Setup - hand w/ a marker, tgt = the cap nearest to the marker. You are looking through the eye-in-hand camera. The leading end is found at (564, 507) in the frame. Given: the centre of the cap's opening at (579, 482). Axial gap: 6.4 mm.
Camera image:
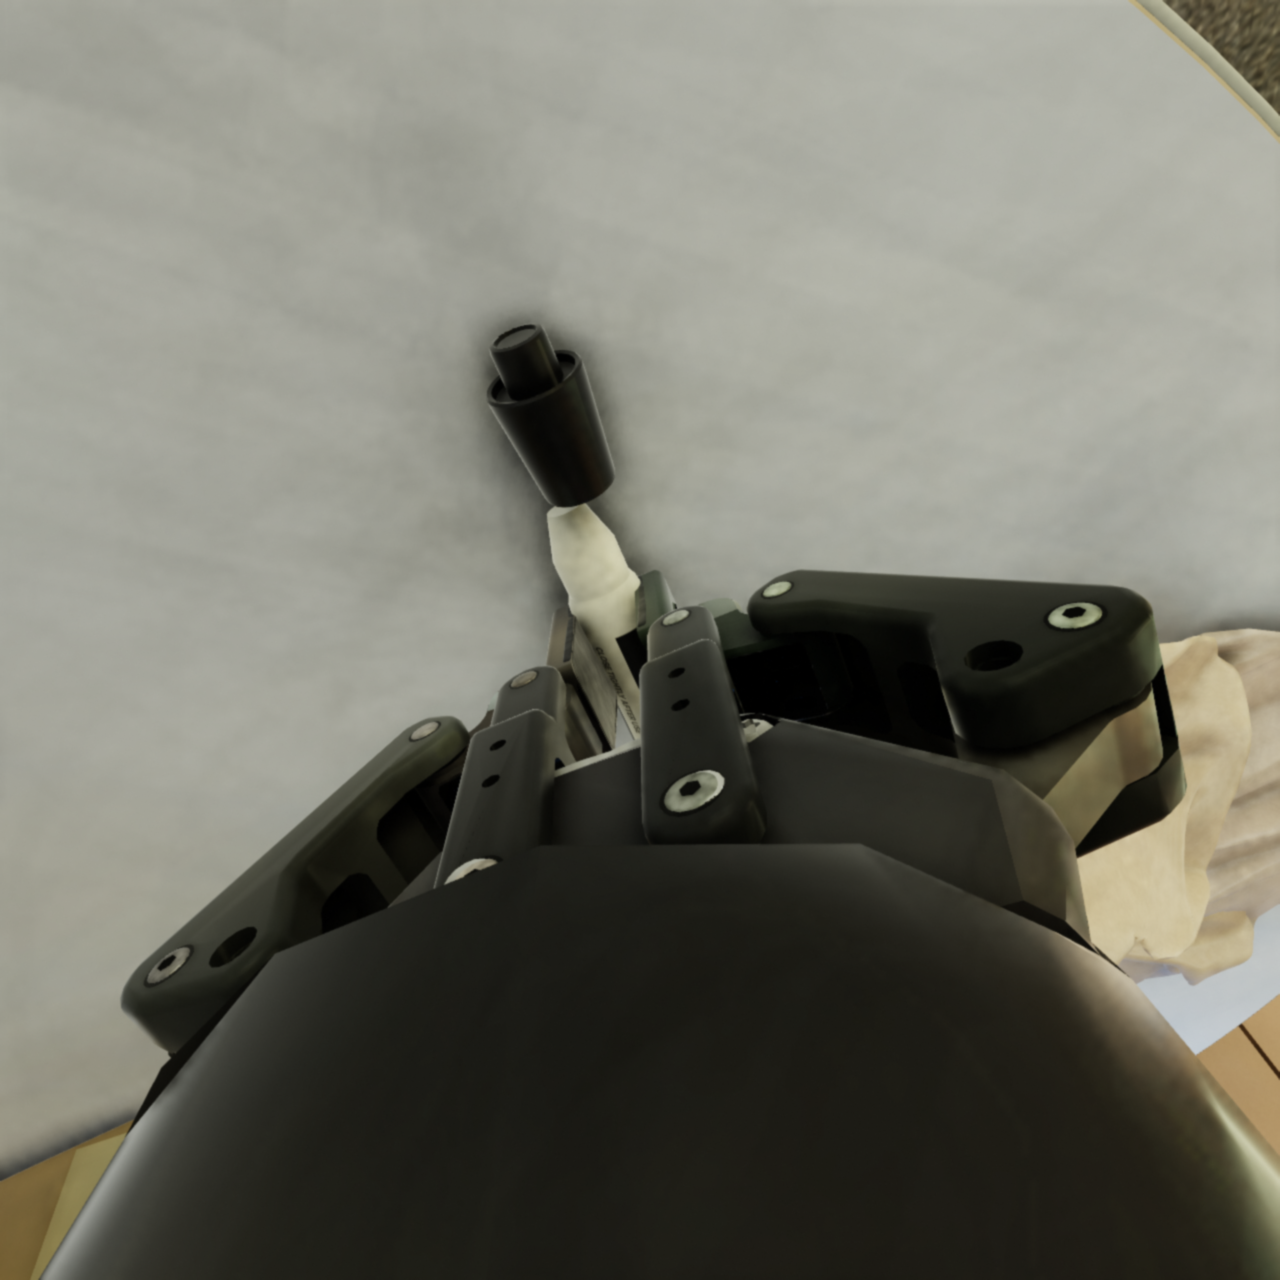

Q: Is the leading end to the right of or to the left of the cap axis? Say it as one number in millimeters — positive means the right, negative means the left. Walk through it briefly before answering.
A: Leading end at (564, 507), cap at (579, 482)
Gap along the axis ≈ 6.4 mm
Pushed straight in, it lands at (552, 482)
Its miss has a component of 24.6 px to the left
Scale that way ≈ 5.0 px/mm
Offset = 24.6 / 5.0 = 4.9 mm
So: -4.9
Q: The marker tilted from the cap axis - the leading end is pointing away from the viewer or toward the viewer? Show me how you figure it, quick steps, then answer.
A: Leading end at (564, 507)
30 mm back along its center line: (618, 624)
If it were straight, that would be at (612, 608)
The difference has a component of 19.3 px toward the viewer
At about 2.76 px/mm, that's 19.3 / 2.76 = 7.0 mm
Its rear end leans asin(7.0 / 30) = 13° that way, so its leading end points away from the viewer
So: away
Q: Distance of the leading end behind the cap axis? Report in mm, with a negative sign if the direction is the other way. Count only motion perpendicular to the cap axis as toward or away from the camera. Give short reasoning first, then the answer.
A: Leading end at (564, 507), cap at (579, 482)
Gap along the axis ≈ 6.4 mm
Pushed straight in, it lands at (552, 482)
Its miss has a component of 11.6 px away from the viewer
Scale that way ≈ 2.48 px/mm
Offset = 11.6 / 2.48 = 4.7 mm
So: 4.7
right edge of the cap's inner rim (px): (613, 467)
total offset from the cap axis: 6.8 mm
